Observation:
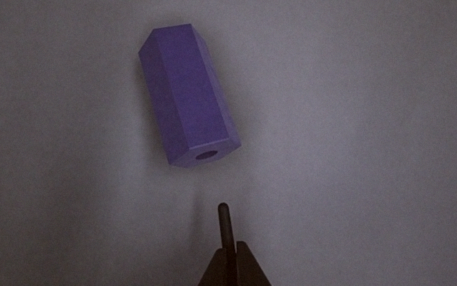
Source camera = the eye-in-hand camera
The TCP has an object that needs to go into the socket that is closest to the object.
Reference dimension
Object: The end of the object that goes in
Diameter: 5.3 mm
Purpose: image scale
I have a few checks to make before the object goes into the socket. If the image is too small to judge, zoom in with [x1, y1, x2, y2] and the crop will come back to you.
[150, 106, 330, 286]
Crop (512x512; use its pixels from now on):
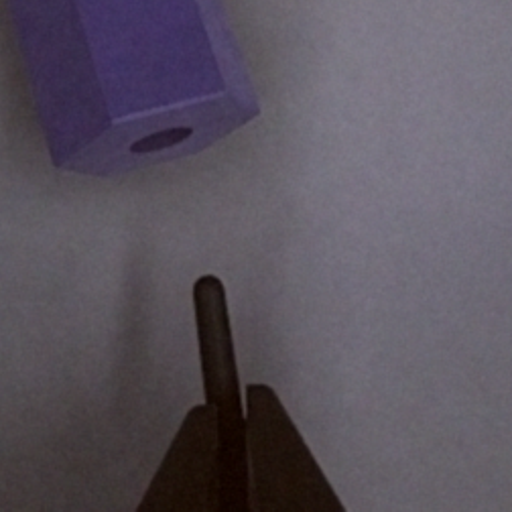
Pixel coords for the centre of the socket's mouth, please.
[161, 140]
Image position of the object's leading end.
[206, 276]
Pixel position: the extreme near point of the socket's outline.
[158, 131]
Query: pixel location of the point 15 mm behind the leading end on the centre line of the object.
[222, 389]
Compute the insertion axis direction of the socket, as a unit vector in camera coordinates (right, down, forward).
[-0.31, -0.91, 0.27]
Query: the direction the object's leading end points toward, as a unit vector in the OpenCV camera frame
[-0.13, -0.99, -0.09]
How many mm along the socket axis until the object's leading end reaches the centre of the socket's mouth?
16.7 mm
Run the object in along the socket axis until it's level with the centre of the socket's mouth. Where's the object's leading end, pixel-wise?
[167, 153]
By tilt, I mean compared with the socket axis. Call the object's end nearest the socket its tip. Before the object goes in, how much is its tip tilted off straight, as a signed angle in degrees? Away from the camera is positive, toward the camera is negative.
-22.0°
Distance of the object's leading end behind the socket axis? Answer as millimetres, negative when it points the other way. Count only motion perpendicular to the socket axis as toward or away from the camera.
+7.6
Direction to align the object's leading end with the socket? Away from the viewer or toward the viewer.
toward
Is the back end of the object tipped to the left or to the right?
left
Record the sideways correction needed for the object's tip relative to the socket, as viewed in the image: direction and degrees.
Left, 9.4°
